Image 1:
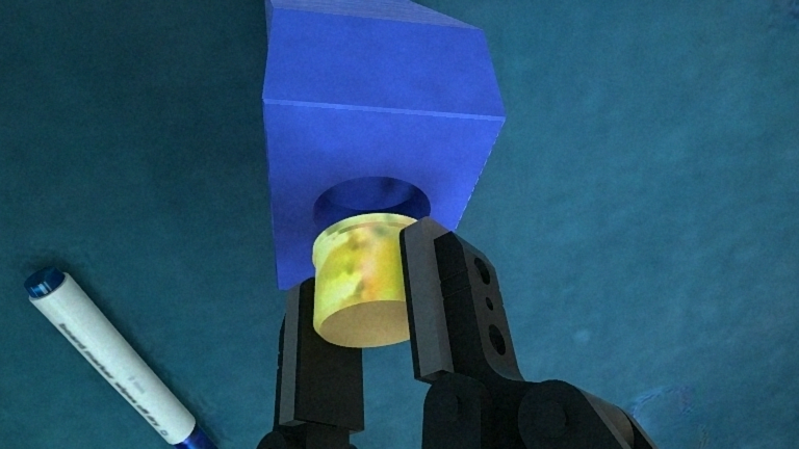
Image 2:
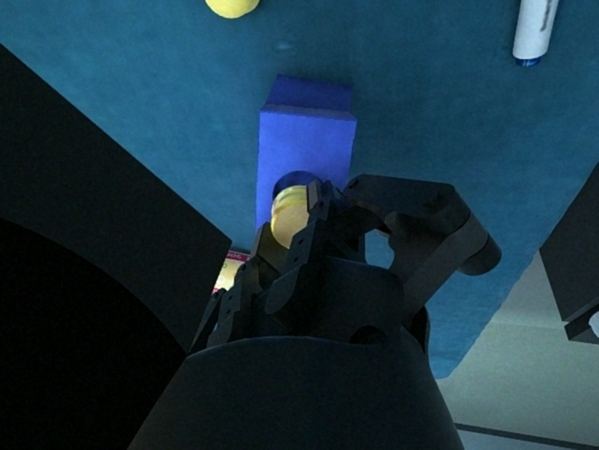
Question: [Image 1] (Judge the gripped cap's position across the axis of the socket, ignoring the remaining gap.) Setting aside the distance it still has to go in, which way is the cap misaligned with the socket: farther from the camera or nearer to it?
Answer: Nearer
